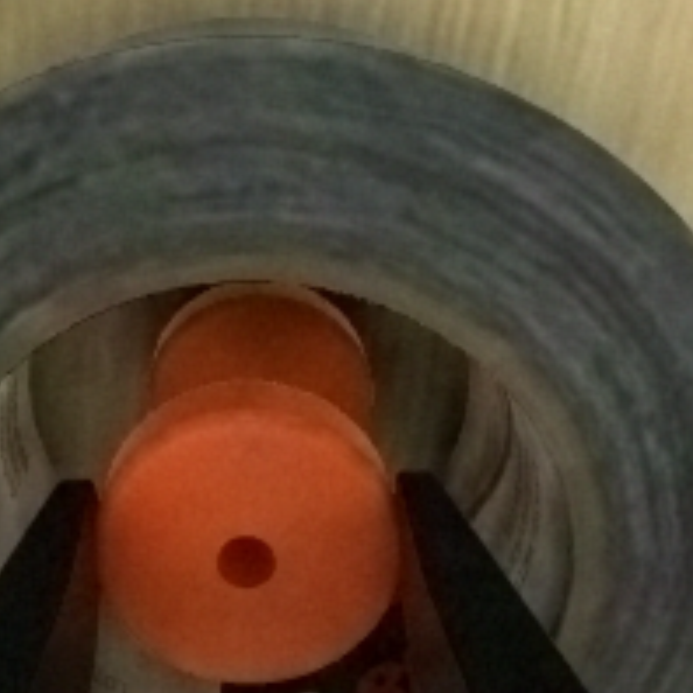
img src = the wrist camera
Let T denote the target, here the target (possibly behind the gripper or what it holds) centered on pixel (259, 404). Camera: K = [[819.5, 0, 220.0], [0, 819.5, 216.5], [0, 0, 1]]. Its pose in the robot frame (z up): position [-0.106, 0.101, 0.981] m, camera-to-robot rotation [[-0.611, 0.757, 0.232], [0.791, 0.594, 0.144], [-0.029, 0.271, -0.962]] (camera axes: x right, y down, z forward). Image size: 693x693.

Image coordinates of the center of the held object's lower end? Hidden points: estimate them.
[246, 508]
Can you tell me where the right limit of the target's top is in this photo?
[374, 403]
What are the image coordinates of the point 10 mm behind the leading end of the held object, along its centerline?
[247, 556]
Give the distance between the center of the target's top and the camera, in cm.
13.6 cm
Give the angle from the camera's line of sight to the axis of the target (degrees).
29 degrees
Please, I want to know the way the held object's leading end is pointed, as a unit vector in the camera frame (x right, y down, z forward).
[0.03, -0.22, 0.98]
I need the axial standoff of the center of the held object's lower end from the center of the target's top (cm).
2.78 cm
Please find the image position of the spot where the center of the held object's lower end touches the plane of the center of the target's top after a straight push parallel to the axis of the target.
[246, 403]
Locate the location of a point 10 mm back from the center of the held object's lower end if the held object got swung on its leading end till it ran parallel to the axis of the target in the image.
[247, 560]
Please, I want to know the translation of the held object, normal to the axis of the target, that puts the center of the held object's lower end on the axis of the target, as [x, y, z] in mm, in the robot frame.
[-1.2, 1.8, 0.0]
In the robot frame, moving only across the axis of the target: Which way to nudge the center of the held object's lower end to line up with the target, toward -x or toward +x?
-x
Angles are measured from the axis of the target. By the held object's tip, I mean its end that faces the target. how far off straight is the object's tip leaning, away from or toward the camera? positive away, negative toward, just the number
+3°
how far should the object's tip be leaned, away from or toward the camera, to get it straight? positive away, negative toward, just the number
-3°
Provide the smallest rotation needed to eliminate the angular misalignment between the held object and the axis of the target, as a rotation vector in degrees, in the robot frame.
[-2, 3, 0]
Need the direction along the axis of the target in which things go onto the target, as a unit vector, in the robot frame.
[0.00, 0.00, -1.00]
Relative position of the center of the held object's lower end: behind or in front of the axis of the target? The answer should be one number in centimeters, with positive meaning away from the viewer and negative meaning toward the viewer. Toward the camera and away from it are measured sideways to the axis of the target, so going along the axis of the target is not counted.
-0.02
